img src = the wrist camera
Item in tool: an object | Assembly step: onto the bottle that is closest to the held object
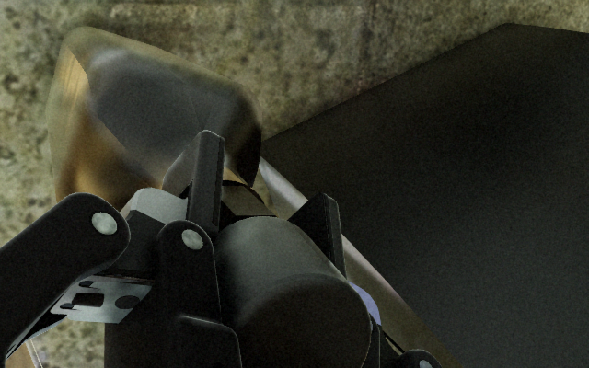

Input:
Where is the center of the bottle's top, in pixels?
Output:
(250, 262)
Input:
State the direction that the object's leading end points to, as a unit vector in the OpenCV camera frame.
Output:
[-0.32, -0.31, 0.89]
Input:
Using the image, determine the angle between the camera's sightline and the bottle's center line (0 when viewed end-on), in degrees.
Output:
29.5°
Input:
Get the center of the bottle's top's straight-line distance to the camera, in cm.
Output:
15.1 cm
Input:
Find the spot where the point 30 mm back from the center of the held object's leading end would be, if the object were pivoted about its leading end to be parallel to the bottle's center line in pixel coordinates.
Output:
(304, 336)
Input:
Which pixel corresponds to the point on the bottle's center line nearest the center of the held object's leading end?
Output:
(253, 265)
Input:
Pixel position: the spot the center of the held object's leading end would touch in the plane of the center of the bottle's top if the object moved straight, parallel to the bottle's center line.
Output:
(252, 271)
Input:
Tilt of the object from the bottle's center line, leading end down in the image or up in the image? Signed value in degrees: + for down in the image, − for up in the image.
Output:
-2.1
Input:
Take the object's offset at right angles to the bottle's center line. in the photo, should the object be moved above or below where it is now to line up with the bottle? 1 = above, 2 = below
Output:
1
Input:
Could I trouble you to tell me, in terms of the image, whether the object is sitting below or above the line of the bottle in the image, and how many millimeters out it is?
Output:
Below, 2.5 mm
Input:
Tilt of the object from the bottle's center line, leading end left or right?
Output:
Right
